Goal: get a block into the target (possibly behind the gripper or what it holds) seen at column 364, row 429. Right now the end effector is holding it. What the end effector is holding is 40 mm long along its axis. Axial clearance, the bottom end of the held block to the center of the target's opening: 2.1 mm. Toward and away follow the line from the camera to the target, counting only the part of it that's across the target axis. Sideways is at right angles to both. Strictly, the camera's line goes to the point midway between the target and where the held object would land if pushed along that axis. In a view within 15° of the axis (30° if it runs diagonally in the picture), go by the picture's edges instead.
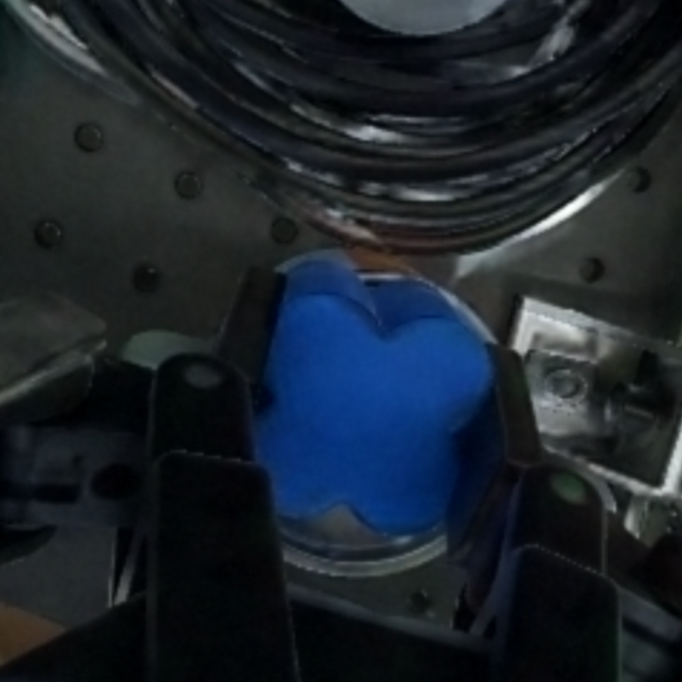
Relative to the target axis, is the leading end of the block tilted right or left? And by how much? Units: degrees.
Right, 3°

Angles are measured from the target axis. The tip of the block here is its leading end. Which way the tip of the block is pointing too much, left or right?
It points too much to the right.

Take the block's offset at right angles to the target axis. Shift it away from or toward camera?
Away

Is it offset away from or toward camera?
Toward
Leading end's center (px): (352, 360)
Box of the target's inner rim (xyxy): [221, 288, 502, 559]
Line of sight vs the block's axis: 13°
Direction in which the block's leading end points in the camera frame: [-0.06, -0.26, 0.96]
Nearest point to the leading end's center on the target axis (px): (365, 432)
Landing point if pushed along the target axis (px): (351, 358)
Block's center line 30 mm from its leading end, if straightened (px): (370, 399)
